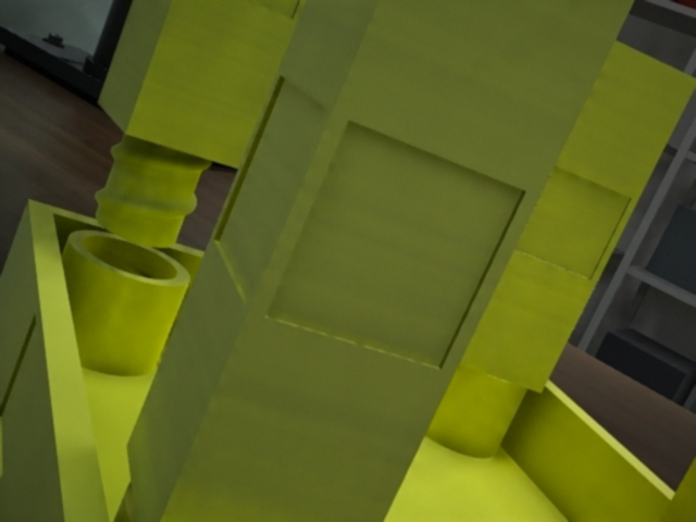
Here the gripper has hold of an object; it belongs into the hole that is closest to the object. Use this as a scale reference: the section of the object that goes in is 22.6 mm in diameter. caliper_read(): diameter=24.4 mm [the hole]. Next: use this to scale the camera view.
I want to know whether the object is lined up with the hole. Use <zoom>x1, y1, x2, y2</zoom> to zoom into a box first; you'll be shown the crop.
<zoom>0, 0, 400, 400</zoom>
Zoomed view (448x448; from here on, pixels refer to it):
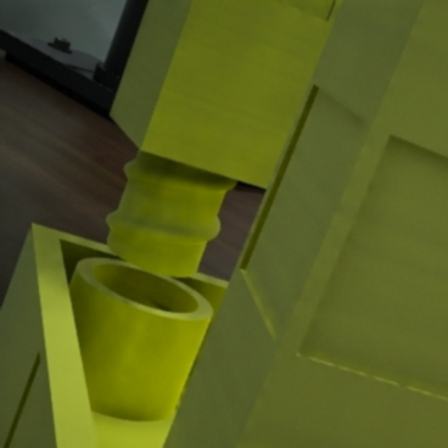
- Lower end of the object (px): x=151, y=258
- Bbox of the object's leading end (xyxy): [105, 239, 195, 278]
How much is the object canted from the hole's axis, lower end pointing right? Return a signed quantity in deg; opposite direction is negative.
1
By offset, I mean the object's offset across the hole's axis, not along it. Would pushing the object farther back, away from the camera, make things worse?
No
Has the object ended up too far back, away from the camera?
No
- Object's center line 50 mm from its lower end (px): x=229, y=43
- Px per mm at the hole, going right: 4.5
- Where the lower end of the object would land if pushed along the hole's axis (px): x=139, y=290
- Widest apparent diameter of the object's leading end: 94 px
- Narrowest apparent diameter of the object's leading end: 24 px
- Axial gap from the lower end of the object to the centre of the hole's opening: 7.8 mm
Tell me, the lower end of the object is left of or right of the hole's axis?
Left
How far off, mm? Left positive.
1.3 mm
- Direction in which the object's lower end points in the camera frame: [-0.38, 0.90, 0.21]
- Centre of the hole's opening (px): x=146, y=288
